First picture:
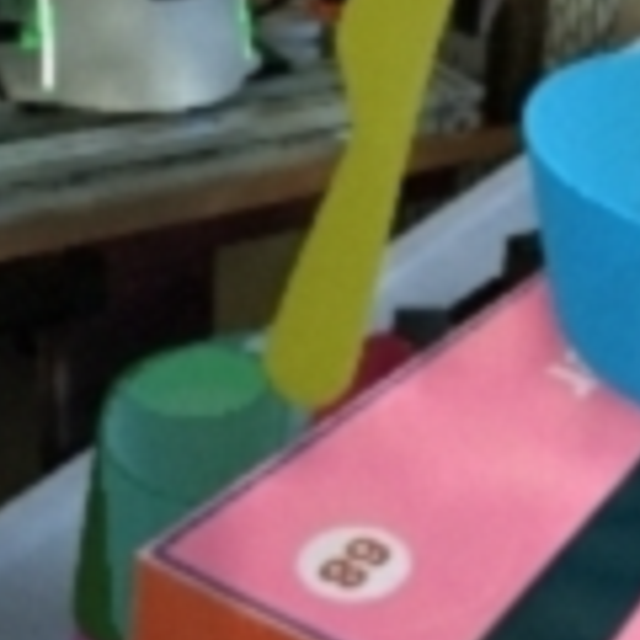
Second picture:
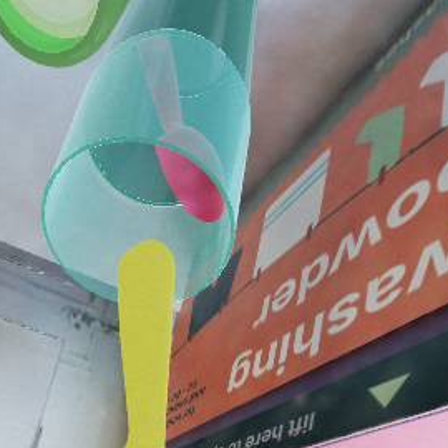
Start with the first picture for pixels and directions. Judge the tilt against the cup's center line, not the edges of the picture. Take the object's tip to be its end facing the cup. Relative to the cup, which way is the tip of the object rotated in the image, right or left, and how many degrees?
Left, 9 degrees
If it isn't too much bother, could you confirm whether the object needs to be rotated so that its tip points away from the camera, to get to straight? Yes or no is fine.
No
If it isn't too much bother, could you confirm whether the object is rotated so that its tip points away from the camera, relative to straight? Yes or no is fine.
Yes
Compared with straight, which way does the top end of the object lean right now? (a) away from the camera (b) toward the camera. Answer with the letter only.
b
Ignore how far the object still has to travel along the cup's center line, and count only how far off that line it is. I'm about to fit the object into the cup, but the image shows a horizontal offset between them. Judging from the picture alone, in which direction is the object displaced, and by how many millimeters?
Right, 7.6 mm.
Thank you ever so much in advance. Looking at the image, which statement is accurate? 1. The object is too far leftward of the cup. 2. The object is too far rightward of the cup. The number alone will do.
2
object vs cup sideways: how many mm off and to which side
7.6 mm, right
